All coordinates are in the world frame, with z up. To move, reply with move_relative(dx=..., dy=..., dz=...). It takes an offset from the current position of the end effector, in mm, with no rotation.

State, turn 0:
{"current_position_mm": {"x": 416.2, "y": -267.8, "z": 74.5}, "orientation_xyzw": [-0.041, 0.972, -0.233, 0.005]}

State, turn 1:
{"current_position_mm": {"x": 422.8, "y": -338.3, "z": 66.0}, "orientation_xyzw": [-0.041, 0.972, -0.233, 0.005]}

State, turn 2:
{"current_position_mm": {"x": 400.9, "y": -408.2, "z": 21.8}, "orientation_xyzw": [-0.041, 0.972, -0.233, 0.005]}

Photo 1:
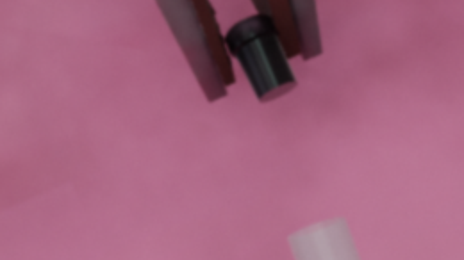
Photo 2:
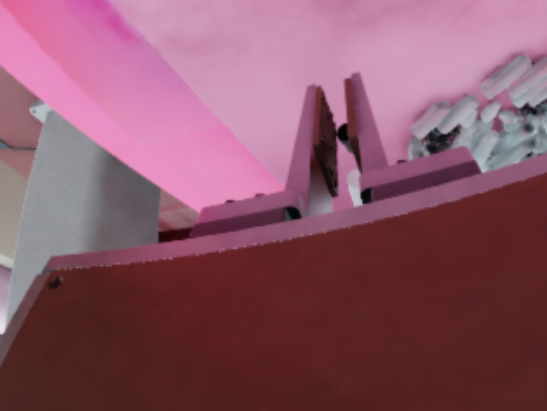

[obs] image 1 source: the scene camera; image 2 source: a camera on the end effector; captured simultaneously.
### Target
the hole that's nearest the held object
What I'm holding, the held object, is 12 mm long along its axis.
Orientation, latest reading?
[-0.041, 0.972, -0.233, 0.005]
